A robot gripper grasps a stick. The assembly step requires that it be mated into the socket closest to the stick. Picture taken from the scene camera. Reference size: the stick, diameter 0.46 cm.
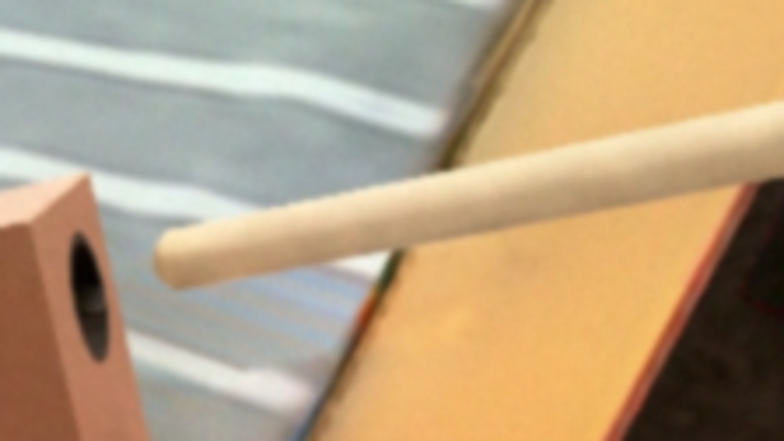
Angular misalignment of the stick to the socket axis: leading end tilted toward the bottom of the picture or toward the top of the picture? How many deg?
0°
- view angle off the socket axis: 76°
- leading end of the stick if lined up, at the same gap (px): (164, 283)
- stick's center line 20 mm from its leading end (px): (447, 206)
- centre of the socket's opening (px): (89, 297)
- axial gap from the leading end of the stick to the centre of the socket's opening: 6 mm
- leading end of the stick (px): (157, 263)
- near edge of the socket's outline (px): (75, 301)
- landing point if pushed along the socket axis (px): (82, 279)
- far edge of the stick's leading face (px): (164, 262)
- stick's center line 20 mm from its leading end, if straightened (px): (447, 205)
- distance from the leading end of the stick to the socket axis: 2 mm
